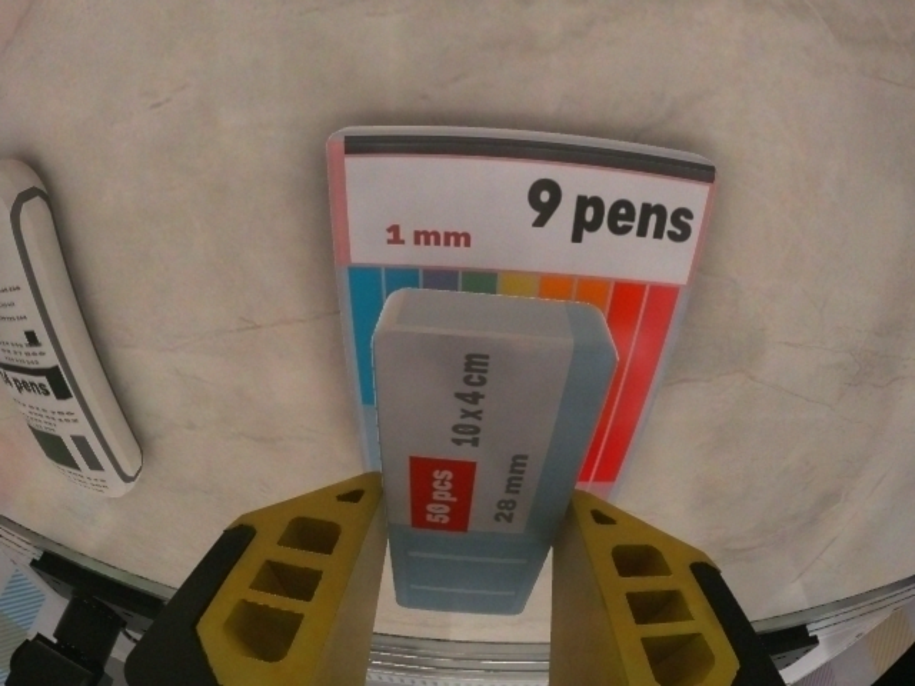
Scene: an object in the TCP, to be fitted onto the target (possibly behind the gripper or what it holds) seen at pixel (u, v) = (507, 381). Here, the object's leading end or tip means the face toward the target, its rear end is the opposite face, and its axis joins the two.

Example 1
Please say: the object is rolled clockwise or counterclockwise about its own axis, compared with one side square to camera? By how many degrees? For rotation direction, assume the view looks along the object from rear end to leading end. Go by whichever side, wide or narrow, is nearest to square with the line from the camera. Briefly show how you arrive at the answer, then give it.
Across its leading end, its midline runs from (394, 473) to (554, 485)
Square to the camera, that would run from (394, 476) to (554, 482)
So it's rolled about 3° clockwise
So: clockwise, 3 degrees

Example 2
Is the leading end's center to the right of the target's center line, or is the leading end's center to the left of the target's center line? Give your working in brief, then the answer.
Leading end at (474, 480), target at (507, 381)
Gap along the axis ≈ 37.4 mm
Pushed straight on, it lands at (479, 382)
Its miss has a component of 28.6 px left
Scale that way ≈ 3.39 px/mm
Offset = 28.6 / 3.39 = 8.4 mm
So: left

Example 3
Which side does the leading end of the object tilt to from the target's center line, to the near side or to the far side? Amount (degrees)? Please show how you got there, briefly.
If it were straight, the object would be seen about 50° from end-on
It's seen about 52° from end-on
Its rear end leans 52 - 50 = 2° to the far side, so its leading end points to the near side
So: near side, 2 degrees

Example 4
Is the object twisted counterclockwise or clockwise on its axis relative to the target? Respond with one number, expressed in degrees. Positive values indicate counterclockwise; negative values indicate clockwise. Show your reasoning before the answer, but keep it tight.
Across its leading end, its midline runs from (394, 473) to (554, 485)
Matched to the target, that would run from (394, 474) to (554, 484)
So it's rolled about 2° clockwise
So: -2

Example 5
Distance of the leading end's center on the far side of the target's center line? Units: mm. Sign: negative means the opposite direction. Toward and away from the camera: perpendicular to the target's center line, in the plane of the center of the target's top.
0.3
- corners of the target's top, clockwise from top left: (323, 133), (723, 165), (608, 521), (367, 509)
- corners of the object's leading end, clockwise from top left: (385, 282), (607, 301), (521, 578), (401, 569)
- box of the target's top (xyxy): [323, 133, 723, 521]
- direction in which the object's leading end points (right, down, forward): [0.06, -0.57, 0.82]
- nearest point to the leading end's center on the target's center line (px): (510, 479)
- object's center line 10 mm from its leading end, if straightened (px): (473, 514)
